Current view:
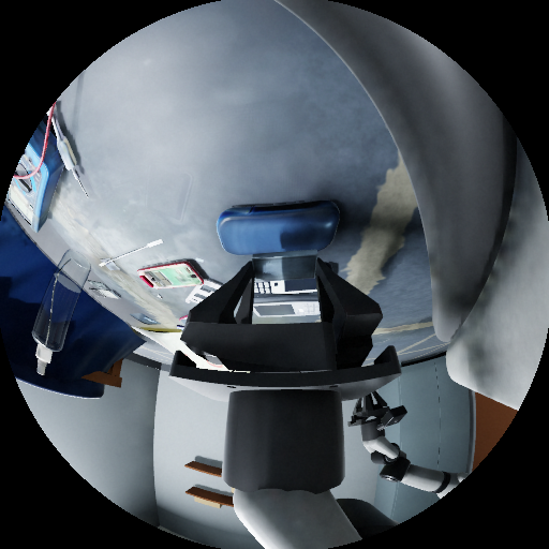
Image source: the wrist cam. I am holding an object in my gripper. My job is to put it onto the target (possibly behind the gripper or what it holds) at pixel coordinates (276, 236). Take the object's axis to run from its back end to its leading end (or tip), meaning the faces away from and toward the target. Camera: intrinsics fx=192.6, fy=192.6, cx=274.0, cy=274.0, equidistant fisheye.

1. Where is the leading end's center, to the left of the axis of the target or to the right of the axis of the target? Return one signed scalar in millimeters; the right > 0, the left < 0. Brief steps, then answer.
Leading end at [284, 264], target at [276, 236]
Gap along the axis ≈ 31.8 mm
Pushed straight on, it lands at [284, 237]
Its miss has a component of 7.8 px to the right
Scale that way ≈ 1.08 px/mm
Offset = 7.8 / 1.08 = 7.2 mm
Final answer: 7.2

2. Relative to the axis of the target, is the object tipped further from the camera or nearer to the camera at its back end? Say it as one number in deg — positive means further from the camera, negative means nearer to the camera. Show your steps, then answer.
If it were straight, the object would be seen about 53° from end-on
It's seen about 47° from end-on
Its back end leans 53 - 47 = 6° nearer to the camera, so its leading end points further from the camera
Final answer: -6

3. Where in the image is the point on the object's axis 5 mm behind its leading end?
[284, 268]

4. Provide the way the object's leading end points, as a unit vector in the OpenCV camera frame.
[0.03, -0.76, 0.64]

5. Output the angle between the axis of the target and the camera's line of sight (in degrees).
45

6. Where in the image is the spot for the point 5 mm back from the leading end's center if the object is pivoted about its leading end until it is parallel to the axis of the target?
[284, 269]

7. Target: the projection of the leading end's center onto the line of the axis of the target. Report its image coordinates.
[275, 264]

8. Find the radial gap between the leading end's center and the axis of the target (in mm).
7.2
